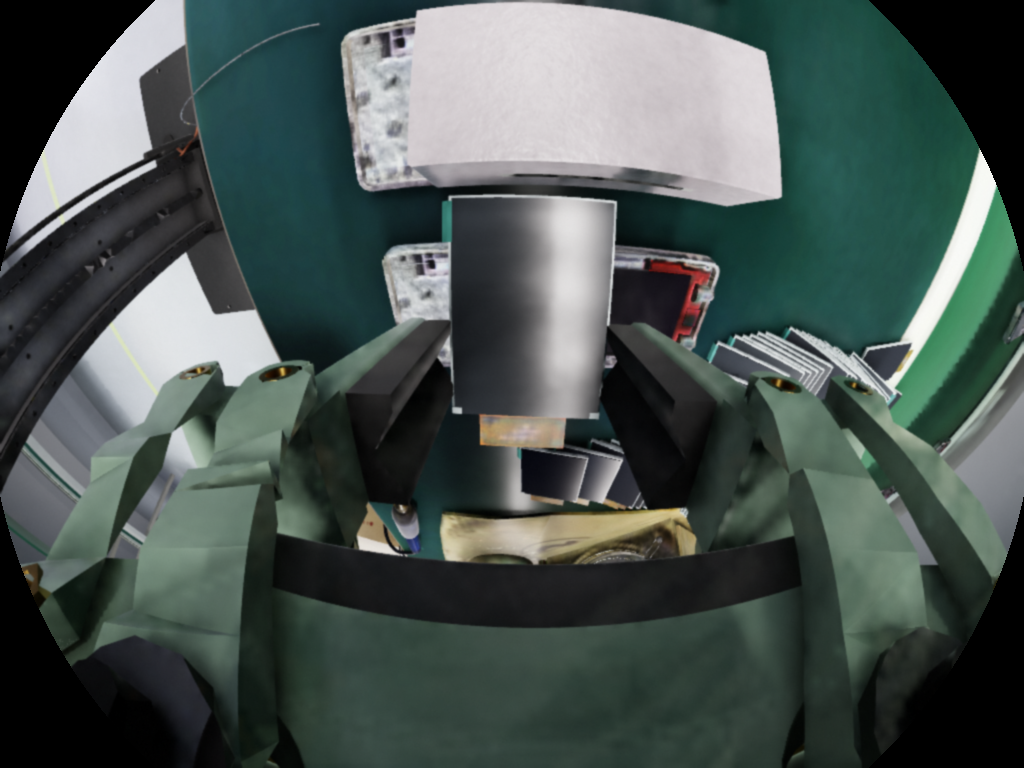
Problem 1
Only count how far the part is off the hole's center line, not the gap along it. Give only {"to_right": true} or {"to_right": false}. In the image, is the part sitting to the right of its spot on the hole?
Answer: {"to_right": false}

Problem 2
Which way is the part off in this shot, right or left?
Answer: It's off to the left.
